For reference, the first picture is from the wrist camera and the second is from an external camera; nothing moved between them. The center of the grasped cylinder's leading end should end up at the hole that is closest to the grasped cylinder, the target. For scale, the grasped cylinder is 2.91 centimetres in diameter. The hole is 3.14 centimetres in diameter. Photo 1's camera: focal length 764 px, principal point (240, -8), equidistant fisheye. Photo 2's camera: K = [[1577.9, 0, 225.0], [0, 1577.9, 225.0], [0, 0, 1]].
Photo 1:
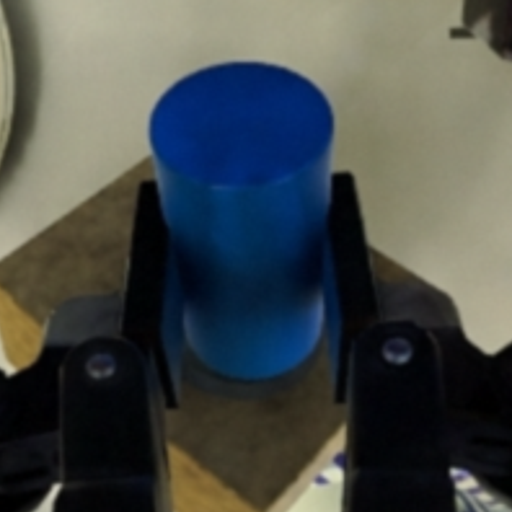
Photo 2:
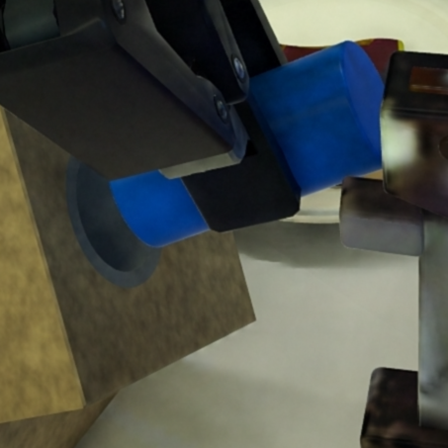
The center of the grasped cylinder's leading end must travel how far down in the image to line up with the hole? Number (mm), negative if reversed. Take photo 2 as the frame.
2.9
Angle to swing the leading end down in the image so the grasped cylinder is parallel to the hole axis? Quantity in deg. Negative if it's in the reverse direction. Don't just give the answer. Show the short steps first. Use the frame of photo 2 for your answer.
Leading end at (138, 189)
50 mm back along its center line: (330, 117)
If it were straight, that would be at (326, 140)
The difference has a component of 21.5 px up in the image
At about 4.59 px/mm, that's 21.5 / 4.59 = 4.7 mm
Its rear end leans asin(4.7 / 50) = 5° that way, so its leading end points down in the image
Answer: -5
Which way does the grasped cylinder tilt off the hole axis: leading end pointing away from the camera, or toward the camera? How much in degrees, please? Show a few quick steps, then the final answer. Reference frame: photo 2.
If it were straight, the grasped cylinder would be seen about 57° from end-on
It's seen about 65° from end-on
Its rear end leans 65 - 57 = 8° away from the camera, so its leading end points toward the camera
Answer: toward, 8°
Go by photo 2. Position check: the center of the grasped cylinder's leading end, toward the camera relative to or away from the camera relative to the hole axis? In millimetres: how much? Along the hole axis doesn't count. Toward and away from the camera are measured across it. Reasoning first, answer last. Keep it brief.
Photo 2: leading end at (138, 189), hole at (116, 207)
Photo 1: leading end at (253, 321), hole at (239, 323)
Let g be the gap along the axis, d the offset away from photo 2's camera, and s the offset downward in photo 2
s ≈ -2.9 mm
In photo 2 it looks 5.9 mm out along the axis: 0.83 g + 0.56 d = 5.9
In photo 1 it looks 2.7 mm across the axis (right is positive): -0.86 d + 0.51 s = 2.7
Solving: g = 10.4 mm, d = -4.9 mm
Answer: toward, 4.9 mm
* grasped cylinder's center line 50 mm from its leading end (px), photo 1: (242, 162)
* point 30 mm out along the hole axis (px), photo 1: (256, 247)
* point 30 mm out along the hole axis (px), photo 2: (222, 180)
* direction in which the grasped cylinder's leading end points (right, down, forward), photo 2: [-0.87, 0.31, 0.39]
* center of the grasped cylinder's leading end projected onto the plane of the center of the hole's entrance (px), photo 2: (102, 198)
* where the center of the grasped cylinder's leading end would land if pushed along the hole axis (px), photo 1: (247, 344)
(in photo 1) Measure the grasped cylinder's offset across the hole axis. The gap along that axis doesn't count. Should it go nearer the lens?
No
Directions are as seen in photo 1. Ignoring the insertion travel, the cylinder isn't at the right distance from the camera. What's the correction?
Move it farther from the camera.
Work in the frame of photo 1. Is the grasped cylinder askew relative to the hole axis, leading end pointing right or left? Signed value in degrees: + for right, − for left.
9
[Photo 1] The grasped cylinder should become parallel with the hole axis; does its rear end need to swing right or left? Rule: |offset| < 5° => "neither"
right
